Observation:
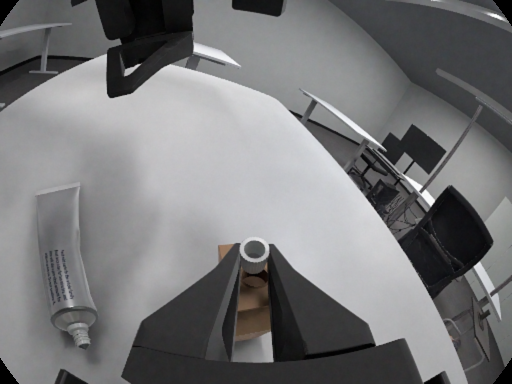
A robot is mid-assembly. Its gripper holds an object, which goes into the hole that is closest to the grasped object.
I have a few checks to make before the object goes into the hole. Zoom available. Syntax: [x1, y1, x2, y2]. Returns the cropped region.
[190, 210, 290, 310]
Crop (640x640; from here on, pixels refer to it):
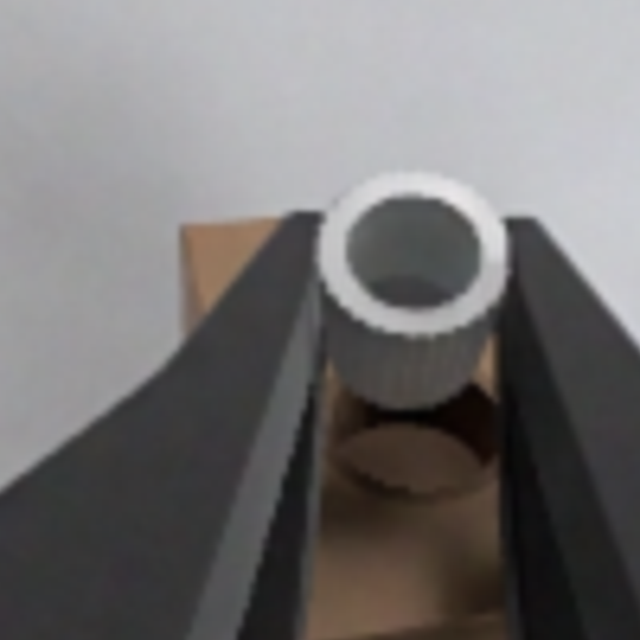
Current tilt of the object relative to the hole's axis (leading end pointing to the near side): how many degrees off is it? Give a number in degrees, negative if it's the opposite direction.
-17
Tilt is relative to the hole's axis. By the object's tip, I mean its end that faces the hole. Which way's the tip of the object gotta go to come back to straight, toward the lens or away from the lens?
Toward
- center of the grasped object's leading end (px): (403, 342)
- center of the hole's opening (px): (416, 423)
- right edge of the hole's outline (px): (503, 433)
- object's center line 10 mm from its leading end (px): (409, 288)
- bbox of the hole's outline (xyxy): [329, 361, 502, 490]
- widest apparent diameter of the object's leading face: 160 px
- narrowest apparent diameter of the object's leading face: 138 px
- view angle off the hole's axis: 42°
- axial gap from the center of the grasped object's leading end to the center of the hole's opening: 0.010 m
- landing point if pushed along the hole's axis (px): (393, 418)
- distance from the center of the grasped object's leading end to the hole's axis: 0.002 m
